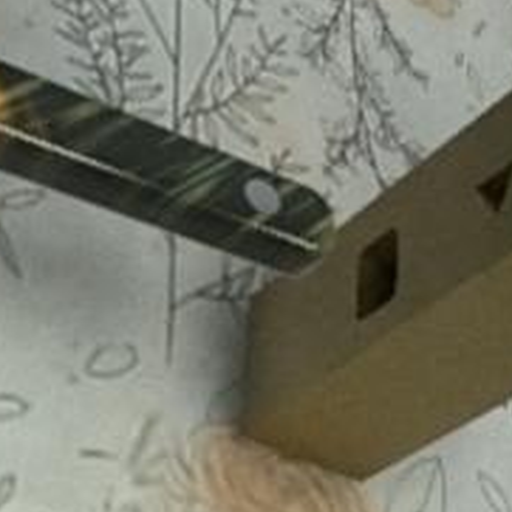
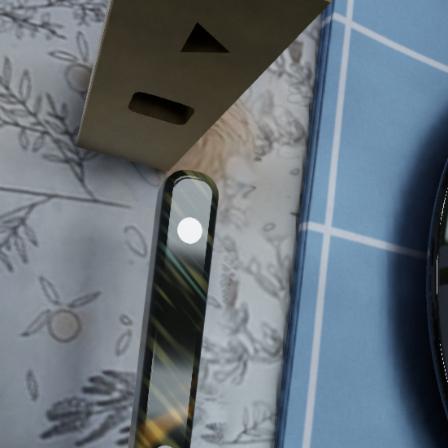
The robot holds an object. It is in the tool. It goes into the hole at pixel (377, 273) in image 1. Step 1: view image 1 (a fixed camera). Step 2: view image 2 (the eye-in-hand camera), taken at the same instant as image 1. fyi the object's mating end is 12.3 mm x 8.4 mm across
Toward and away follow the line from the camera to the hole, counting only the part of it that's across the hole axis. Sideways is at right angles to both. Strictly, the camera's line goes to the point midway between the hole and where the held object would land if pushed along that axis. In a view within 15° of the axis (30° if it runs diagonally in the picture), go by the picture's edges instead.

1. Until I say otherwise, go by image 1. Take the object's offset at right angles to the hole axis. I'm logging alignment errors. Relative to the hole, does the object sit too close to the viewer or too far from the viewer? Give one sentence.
It sits too close to the viewer.

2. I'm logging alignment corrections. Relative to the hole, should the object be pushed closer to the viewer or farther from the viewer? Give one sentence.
It should be pushed farther from the viewer.

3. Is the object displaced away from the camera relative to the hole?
No

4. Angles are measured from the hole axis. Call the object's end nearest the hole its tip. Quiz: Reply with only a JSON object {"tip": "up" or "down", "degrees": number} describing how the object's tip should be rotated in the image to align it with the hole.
{"tip": "down", "degrees": 6}
